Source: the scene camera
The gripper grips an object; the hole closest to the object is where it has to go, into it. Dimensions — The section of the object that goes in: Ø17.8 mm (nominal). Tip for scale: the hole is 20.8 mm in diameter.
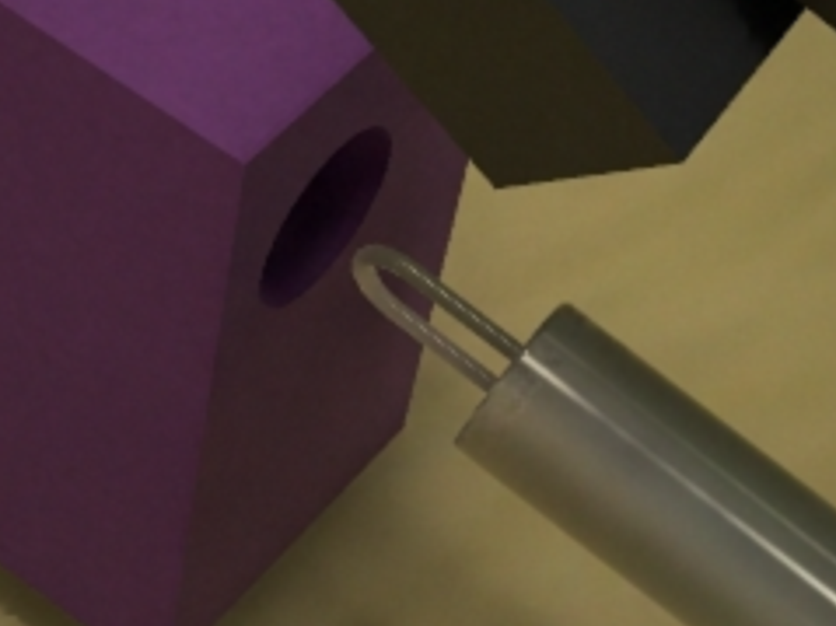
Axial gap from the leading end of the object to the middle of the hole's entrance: 4.7 mm
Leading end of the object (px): (355, 254)
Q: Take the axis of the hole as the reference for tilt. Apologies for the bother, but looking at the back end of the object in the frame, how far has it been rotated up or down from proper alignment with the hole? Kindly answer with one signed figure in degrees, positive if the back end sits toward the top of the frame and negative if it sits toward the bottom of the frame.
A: -4°
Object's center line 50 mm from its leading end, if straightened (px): (790, 543)
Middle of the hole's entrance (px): (326, 218)
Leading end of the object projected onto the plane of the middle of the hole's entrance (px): (316, 228)
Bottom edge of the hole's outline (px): (266, 308)
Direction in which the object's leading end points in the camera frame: [-0.79, -0.61, 0.07]
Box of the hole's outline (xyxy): [259, 125, 391, 309]
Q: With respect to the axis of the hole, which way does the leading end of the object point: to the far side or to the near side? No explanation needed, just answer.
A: Near side
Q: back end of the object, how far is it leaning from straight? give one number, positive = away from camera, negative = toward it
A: +11°
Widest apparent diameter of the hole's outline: 215 px
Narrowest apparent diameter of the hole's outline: 67 px
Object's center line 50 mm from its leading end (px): (772, 574)
